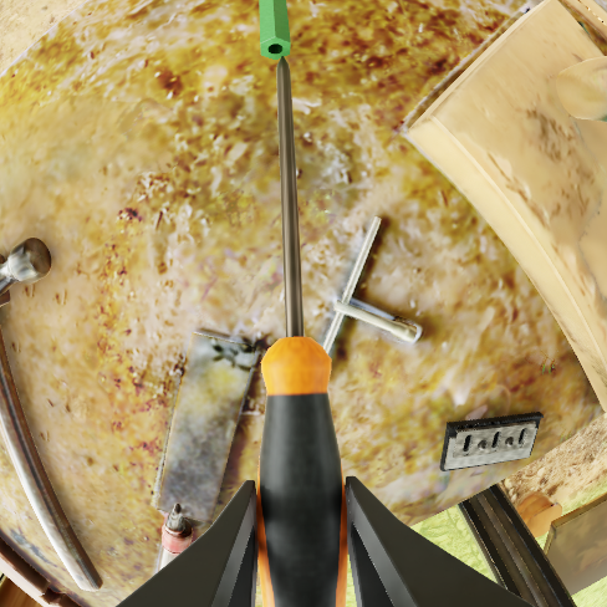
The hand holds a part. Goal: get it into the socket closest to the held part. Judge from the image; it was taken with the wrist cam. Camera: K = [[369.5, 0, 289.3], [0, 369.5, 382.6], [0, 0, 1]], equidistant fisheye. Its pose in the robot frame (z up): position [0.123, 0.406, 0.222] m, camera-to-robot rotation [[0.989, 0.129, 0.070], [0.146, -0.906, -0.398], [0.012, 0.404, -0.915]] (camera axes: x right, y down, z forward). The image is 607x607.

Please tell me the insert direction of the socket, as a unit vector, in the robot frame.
[-0.18, 0.90, -0.39]
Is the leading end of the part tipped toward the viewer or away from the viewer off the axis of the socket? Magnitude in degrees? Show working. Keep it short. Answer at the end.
Leading end at [282, 56]
50 mm back along its center line: [286, 138]
If it were straight, that would be at [288, 139]
The difference has a component of 0.7 px toward the viewer
At about 1.53 px/mm, that's 0.7 / 1.53 = 0.5 mm
Its back end leans asin(0.5 / 50) = 1° that way, so its leading end points away from the viewer
Final answer: 1° away
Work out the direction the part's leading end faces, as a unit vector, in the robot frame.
[-0.17, 0.90, -0.40]
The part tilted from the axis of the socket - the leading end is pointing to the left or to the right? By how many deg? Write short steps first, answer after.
Leading end at [282, 56]
50 mm back along its center line: [286, 138]
If it were straight, that would be at [288, 139]
The difference has a component of 2.1 px to the left
At about 2.74 px/mm, that's 2.1 / 2.74 = 0.8 mm
Its back end leans asin(0.8 / 50) = 1° that way, so its leading end points to the right
Final answer: 1° right
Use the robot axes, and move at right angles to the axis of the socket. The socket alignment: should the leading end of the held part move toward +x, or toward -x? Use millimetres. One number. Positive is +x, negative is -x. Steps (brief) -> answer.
Move to the right ≈ -2.8 mm, along [0.98, 0.20, 0.01]
Move away from the viewer ≈ -4.0 mm, along [0.09, -0.38, -0.92]
x: -2.8 × 0.98 + -4.0 × 0.09 = -3.1 mm
Final answer: -3.1
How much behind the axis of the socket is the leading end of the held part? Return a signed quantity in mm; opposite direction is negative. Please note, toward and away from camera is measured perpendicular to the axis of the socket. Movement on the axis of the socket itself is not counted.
4.0
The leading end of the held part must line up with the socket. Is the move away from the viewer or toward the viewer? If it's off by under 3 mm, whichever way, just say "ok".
Toward
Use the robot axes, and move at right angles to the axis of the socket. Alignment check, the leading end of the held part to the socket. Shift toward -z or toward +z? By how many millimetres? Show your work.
Move to the right ≈ -2.8 mm, along [0.98, 0.20, 0.01]
Move away from the viewer ≈ -4.0 mm, along [0.09, -0.38, -0.92]
z: -2.8 × 0.01 + -4.0 × -0.92 = 3.7 mm
Final answer: 3.7 mm +z
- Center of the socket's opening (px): [275, 48]
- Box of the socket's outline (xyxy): [267, 43, 282, 54]
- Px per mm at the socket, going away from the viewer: 1.6
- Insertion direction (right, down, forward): [-0.05, -1.00, -0.01]
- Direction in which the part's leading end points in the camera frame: [-0.04, -1.00, -0.01]
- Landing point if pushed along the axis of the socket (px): [282, 54]
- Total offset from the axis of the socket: 4.9 mm
